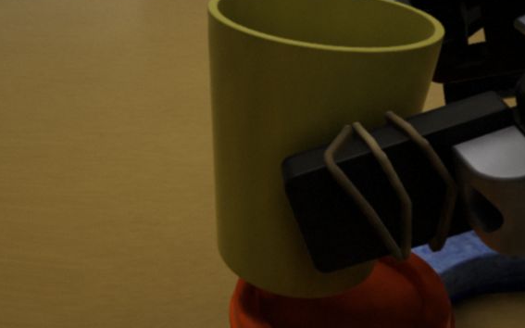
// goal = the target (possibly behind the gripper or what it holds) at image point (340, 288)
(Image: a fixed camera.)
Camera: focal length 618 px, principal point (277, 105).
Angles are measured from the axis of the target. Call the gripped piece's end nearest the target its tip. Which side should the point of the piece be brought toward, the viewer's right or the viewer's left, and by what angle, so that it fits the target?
The viewer's right, 6°

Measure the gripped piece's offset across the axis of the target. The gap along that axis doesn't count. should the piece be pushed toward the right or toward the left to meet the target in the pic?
toward the right

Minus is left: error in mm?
-10.0 mm
